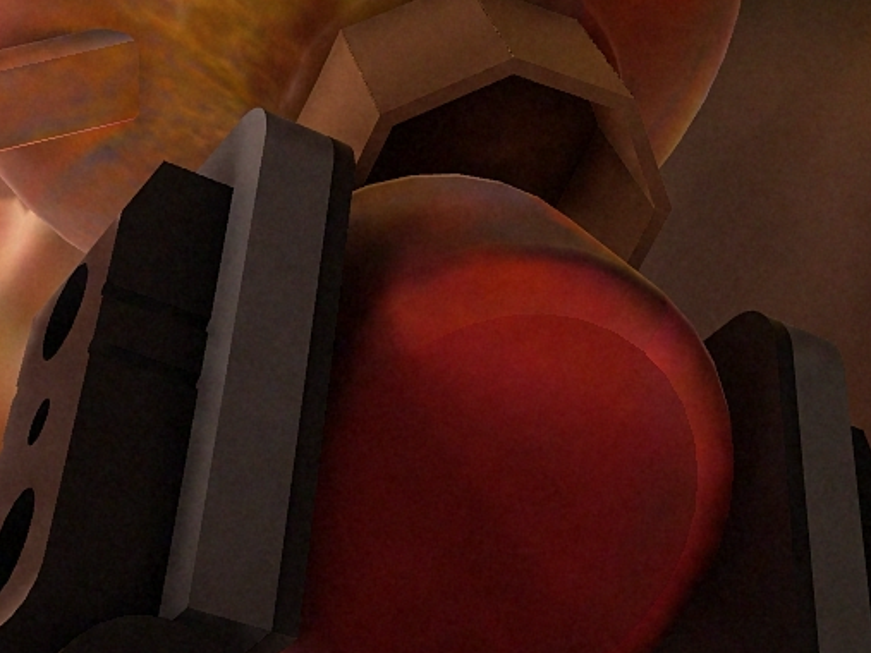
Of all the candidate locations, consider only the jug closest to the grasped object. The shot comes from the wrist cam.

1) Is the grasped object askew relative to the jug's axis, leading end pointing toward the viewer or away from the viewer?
Away

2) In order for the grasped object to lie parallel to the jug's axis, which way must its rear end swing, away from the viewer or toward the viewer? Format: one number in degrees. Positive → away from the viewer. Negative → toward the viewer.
+10

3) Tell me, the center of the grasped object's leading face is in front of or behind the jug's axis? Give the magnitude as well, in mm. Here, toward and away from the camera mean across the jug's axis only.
Behind, 2.4 mm

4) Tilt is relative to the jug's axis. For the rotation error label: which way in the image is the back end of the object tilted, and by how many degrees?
Right, 9°

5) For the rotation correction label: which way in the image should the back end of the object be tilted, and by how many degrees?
Left, 9°

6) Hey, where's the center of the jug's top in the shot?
(502, 222)

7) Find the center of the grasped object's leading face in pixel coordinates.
(416, 393)

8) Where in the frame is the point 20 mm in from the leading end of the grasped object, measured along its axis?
(502, 500)

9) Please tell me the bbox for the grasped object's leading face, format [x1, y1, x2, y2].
[183, 171, 628, 609]

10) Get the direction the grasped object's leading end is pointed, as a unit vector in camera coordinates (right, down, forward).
[-0.40, -0.19, 0.90]

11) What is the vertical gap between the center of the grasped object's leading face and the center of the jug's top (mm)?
12.9 mm

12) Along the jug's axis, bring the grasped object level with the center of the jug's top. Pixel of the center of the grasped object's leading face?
(382, 306)

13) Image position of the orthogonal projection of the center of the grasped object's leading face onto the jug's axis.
(545, 304)
